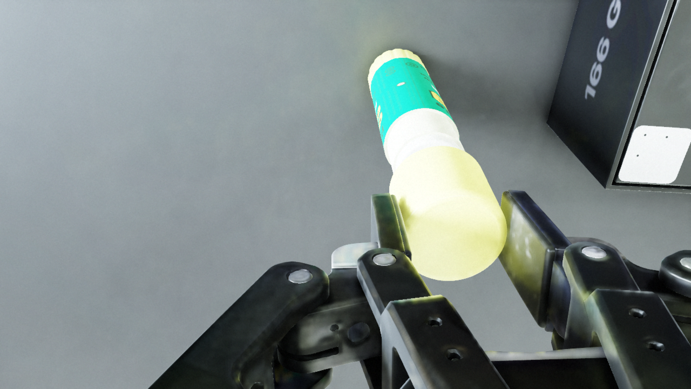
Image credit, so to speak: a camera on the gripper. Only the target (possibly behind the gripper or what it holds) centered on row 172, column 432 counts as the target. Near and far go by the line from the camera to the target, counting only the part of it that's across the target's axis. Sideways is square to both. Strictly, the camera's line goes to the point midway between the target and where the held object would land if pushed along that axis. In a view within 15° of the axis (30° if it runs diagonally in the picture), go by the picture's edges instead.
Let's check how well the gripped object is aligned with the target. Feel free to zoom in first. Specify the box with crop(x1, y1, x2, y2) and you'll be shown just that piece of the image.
crop(320, 100, 520, 300)
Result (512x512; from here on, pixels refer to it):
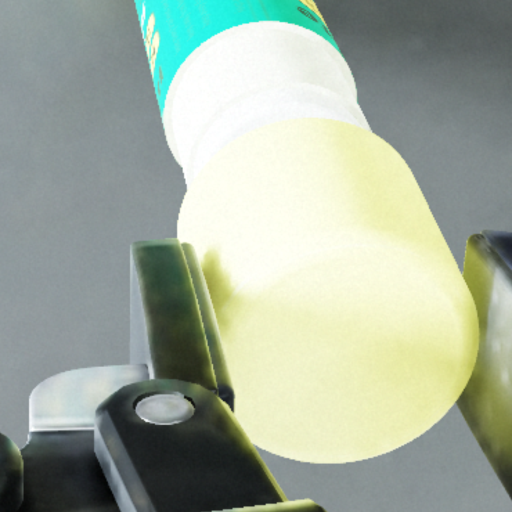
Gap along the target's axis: 19.3 mm
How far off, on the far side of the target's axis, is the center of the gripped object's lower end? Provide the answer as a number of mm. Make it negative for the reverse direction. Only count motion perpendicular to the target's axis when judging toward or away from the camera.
-4.5
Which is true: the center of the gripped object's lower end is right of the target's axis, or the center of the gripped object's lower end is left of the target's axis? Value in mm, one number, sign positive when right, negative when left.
-0.5
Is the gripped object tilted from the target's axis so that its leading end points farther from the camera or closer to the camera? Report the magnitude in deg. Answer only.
0.5° closer
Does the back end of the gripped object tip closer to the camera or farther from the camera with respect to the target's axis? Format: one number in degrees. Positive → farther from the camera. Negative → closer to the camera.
0.5
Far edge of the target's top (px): [314, 259]
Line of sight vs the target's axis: 28.8°
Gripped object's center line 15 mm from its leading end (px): [320, 290]
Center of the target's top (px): [288, 186]
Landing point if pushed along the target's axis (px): [274, 161]
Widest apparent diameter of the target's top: 183 px
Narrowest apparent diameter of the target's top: 157 px
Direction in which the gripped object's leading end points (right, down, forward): [-0.03, -0.50, 0.87]
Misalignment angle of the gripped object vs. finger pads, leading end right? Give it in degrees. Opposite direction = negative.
0.3
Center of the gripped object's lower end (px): [299, 228]
